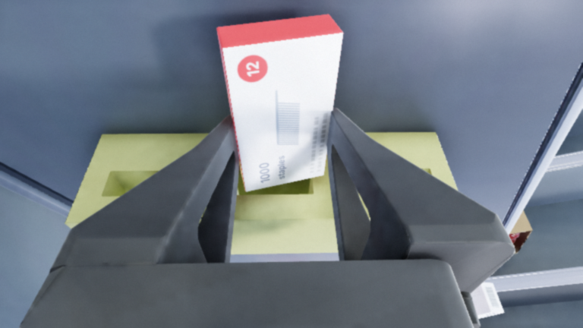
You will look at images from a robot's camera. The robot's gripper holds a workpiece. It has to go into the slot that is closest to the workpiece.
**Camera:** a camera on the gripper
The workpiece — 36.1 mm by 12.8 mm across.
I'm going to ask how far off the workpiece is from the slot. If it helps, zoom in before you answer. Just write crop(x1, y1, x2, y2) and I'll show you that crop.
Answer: crop(120, 20, 400, 300)
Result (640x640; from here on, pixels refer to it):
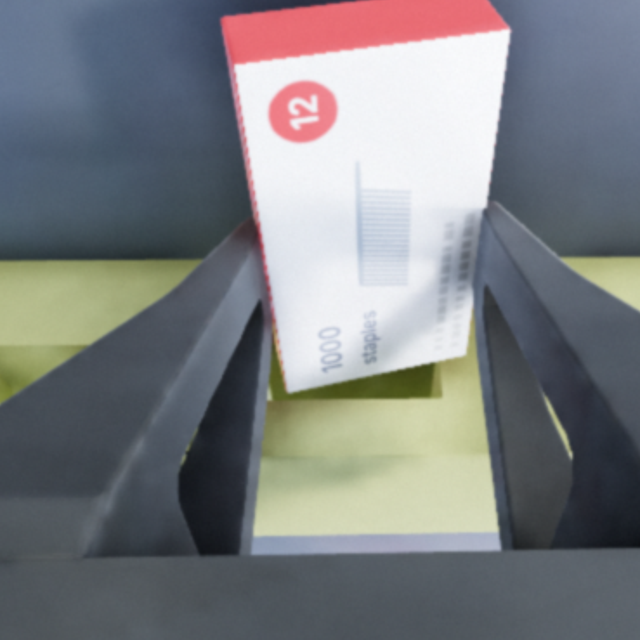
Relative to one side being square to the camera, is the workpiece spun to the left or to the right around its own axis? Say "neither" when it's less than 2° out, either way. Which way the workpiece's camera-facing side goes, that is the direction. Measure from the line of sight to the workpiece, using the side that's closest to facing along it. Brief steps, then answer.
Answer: Across its leading end, its midline runs from [280, 368] to [456, 332]
Square to the camera, that would run from [279, 352] to [460, 348]
So it's rolled about 14° to the right
So: Right
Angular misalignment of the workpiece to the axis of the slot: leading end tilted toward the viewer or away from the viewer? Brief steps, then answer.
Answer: If it were straight, the workpiece would be seen about 34° from end-on
It's seen about 39° from end-on
Its rear end leans 39 - 34 = 5° away from the viewer, so its leading end points toward the viewer
So: Toward
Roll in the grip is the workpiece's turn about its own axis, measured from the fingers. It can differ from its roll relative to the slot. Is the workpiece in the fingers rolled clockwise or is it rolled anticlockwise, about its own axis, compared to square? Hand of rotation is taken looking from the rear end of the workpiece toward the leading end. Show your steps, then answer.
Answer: Across its leading end, its midline runs from [280, 368] to [456, 332]
Square in the fingers, that would run from [279, 351] to [460, 349]
So it's rolled about 14° anticlockwise
So: Anticlockwise
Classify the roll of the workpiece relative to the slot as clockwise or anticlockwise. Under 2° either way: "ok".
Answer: Anticlockwise
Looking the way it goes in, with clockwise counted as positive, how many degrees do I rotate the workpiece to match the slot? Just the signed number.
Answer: +14
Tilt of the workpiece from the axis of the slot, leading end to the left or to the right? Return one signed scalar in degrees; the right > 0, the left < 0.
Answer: 1
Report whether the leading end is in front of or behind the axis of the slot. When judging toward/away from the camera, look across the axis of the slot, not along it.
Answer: Behind
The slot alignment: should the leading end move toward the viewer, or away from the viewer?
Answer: Toward
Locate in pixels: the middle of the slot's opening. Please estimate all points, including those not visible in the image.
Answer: [349, 370]
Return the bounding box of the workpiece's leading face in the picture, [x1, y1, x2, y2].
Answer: [275, 310, 466, 394]
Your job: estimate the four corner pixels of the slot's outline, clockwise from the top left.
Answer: [260, 343], [438, 341], [442, 398], [254, 400]
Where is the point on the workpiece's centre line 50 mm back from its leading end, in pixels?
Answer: [366, 136]
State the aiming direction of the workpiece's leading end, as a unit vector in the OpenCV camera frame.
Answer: [-0.01, 0.66, 0.75]
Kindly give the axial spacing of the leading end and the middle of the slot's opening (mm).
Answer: 3.6 mm
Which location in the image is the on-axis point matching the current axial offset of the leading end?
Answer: [348, 360]
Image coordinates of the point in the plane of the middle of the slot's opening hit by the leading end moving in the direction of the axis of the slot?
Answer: [370, 360]
